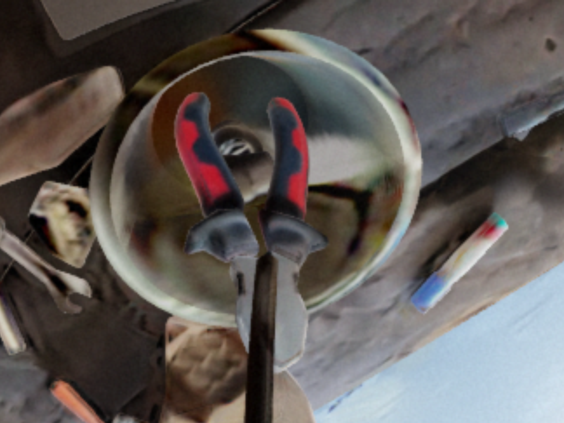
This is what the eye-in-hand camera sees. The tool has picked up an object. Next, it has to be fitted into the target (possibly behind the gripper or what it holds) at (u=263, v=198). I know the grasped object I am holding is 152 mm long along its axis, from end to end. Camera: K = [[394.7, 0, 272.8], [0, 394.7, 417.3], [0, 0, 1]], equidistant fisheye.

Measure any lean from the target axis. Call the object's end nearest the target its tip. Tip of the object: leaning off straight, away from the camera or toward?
Toward

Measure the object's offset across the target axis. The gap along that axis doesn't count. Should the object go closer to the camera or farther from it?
Closer

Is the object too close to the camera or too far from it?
Too far

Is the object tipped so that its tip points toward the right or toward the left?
Its tip points toward the right.
